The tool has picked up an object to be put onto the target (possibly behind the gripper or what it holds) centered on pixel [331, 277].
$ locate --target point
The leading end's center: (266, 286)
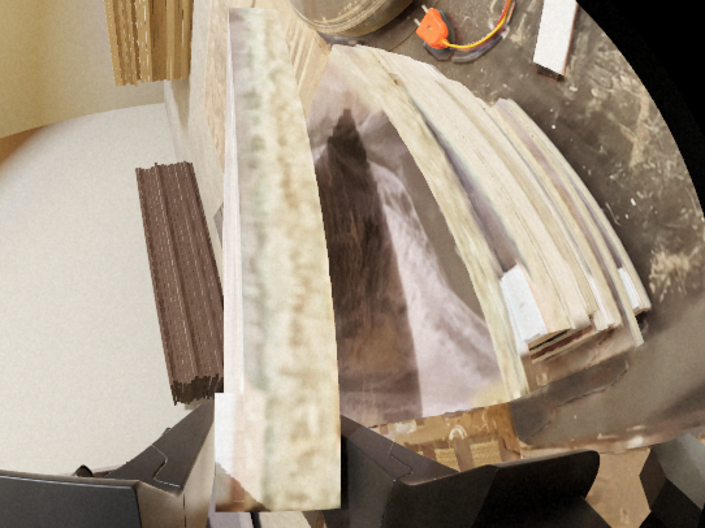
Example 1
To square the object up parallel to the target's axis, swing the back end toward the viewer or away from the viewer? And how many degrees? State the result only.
Toward, 9 degrees
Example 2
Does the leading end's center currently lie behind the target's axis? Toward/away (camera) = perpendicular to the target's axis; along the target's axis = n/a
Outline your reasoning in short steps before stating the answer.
Leading end at (266, 286), target at (331, 277)
Gap along the axis ≈ 49.7 mm
Pushed straight on, it lands at (348, 276)
Its miss has a component of 17.2 px toward the viewer
Scale that way ≈ 0.77 px/mm
Offset = 17.2 / 0.77 = 22.3 mm
=> No
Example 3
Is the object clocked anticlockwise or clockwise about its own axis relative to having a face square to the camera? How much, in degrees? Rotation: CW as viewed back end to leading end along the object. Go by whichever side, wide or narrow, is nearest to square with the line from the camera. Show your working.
Across its leading end, its midline runs from (257, 155) to (271, 468)
Square to the camera, that would run from (263, 122) to (262, 450)
So it's rolled about 23° anticlockwise
=> Anticlockwise, 23 degrees
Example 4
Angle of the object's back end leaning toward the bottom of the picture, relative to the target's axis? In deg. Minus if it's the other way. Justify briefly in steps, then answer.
Leading end at (266, 286)
20 mm back along its center line: (228, 286)
If it were straight, that would be at (229, 291)
The difference has a component of 5.7 px toward the top of the picture
At about 1.91 px/mm, that's 5.7 / 1.91 = 3.0 mm
Its back end leans asin(3.0 / 20) = 9° that way, so its leading end points toward the bottom of the picture
=> -9
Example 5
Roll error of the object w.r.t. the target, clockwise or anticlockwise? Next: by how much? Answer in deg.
Clockwise, 1 degree
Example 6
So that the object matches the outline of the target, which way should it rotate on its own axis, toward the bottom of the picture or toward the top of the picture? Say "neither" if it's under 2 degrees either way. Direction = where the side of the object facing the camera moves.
neither
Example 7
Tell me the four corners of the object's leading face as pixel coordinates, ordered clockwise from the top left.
(276, 8), (340, 508), (251, 456), (246, 235)
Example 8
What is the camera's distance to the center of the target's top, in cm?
23.9 cm
